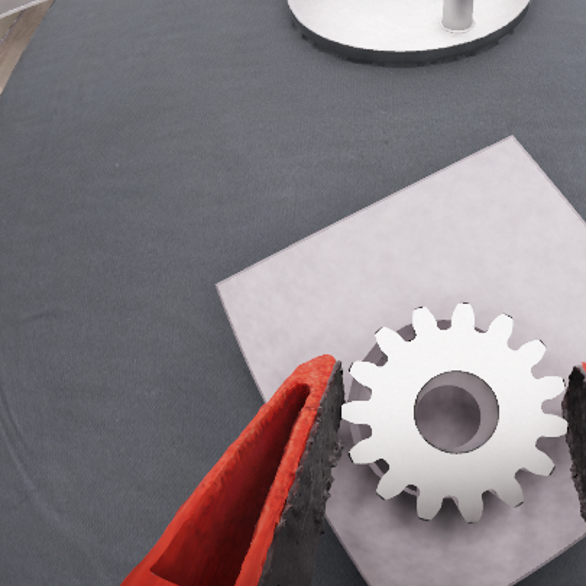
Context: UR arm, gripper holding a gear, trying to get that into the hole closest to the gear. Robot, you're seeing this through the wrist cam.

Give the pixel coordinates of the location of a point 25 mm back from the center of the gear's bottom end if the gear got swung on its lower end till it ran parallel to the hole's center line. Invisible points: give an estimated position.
[450, 403]

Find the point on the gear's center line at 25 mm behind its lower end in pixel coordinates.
[456, 412]

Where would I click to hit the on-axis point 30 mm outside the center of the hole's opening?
[439, 388]

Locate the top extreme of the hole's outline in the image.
[441, 319]

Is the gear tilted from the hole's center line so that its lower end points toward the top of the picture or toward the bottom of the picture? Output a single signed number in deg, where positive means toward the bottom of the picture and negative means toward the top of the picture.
-4

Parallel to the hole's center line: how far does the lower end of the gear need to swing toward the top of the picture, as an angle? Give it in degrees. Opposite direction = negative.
-4

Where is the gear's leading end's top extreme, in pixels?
[449, 328]

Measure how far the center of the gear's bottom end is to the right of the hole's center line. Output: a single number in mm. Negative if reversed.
2.0

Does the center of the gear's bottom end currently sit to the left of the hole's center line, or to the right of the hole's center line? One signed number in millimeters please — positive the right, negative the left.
2.0

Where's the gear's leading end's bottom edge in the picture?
[447, 505]

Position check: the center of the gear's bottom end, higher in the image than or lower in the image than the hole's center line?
lower

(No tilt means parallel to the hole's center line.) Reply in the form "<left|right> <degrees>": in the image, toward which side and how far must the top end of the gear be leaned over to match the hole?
left 3

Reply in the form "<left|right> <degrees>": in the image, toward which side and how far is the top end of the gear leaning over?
right 3

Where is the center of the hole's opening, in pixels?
[439, 407]

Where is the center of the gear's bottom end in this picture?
[448, 416]

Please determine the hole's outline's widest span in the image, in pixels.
185 px

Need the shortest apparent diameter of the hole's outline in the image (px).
177 px

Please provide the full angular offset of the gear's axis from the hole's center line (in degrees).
4 degrees
